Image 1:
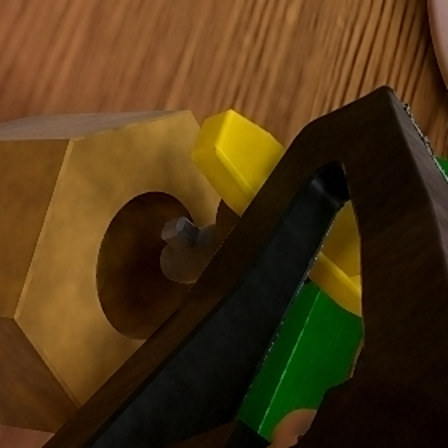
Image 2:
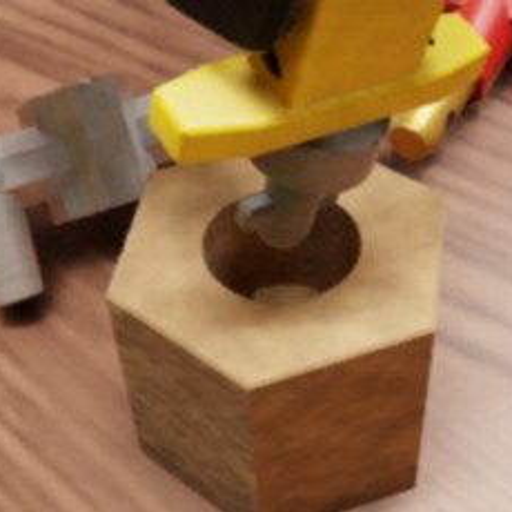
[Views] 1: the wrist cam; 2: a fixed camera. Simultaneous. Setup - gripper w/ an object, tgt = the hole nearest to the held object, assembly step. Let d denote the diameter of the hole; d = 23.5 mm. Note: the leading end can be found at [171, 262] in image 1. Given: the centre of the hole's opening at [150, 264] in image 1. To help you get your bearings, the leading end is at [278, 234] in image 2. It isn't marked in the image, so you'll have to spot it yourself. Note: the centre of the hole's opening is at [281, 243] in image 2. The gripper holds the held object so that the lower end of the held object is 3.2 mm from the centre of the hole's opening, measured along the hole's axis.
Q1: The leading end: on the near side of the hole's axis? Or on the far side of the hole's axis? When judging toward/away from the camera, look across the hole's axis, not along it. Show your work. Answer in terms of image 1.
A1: Image 1: leading end at [171, 262], hole at [150, 264]
Image 2: leading end at [278, 234], hole at [281, 243]
Let g be the gap along the axis, d the offset away from image 1's camera, and s the offset downward in image 1
s ≈ -0.4 mm
In image 1 it looks 3.3 mm out along the axis: 0.72 g + 0.7 d = 3.3
In image 2 it looks 1.2 mm out along the axis: 0.71 g - 0.62 d + 0.34 s = 1.2
Solving: g = 3.2 mm, d = 1.5 mm
Answer: far side
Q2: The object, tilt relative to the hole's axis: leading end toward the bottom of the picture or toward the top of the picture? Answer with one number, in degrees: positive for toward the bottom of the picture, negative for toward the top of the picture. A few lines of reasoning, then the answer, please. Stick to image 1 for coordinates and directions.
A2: Leading end at [171, 262]
30 mm back along its center line: [313, 219]
If it were straight, that would be at [319, 270]
The difference has a component of 50.3 px toward the top of the picture
At about 6.84 px/mm, that's 50.3 / 6.84 = 7.4 mm
Its back end leans asin(7.4 / 30) = 14° that way, so its leading end points toward the bottom of the picture
Answer: 14
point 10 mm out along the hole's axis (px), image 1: [196, 266]
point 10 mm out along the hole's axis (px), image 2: [279, 192]
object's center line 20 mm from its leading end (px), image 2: [311, 134]
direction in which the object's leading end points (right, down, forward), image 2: [-0.18, 0.58, 0.79]
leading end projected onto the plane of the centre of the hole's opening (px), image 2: [279, 250]
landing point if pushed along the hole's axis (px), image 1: [157, 262]
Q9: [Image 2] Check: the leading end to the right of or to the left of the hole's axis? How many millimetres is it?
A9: 0.3 mm left
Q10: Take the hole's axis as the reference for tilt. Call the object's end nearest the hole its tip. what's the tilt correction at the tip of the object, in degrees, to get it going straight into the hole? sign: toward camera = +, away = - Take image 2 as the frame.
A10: +5°
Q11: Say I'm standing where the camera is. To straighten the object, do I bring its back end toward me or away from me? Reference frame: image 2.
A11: Away
